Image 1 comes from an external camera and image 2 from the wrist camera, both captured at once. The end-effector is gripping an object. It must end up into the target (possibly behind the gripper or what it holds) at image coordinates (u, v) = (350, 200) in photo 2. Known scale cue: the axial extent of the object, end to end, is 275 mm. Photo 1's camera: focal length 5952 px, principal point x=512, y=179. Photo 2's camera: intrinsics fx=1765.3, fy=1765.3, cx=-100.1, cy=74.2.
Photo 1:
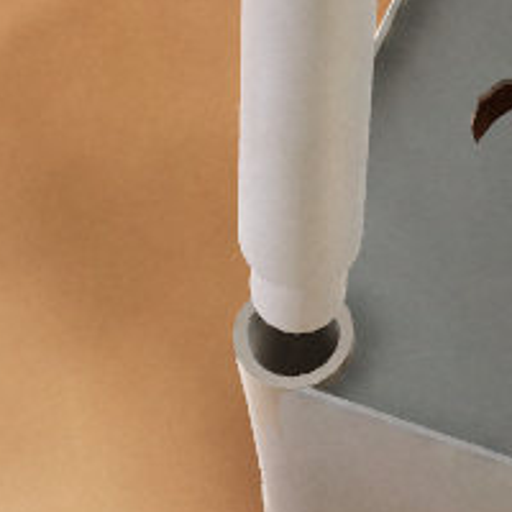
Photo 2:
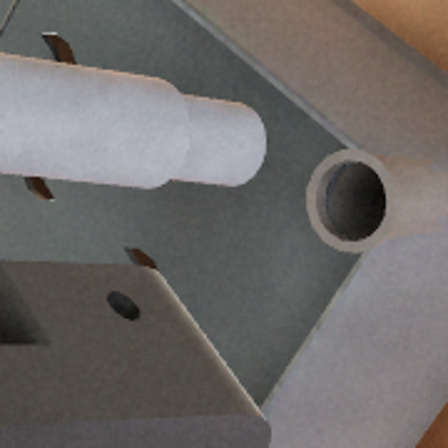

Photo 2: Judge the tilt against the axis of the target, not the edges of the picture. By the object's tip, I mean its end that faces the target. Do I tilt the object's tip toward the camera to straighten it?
No.
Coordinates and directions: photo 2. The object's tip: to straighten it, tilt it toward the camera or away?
Away, by 6°.
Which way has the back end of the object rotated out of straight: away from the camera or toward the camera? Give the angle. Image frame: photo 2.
Away from the camera, 6°
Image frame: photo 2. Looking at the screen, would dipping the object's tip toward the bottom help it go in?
No
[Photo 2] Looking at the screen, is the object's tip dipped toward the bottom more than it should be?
Yes
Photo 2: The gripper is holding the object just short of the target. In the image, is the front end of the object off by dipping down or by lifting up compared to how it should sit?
down
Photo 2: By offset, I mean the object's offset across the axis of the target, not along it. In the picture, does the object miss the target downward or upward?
It misses upward in the picture.
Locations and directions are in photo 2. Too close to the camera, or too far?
Too far.
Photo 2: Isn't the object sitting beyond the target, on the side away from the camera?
Yes
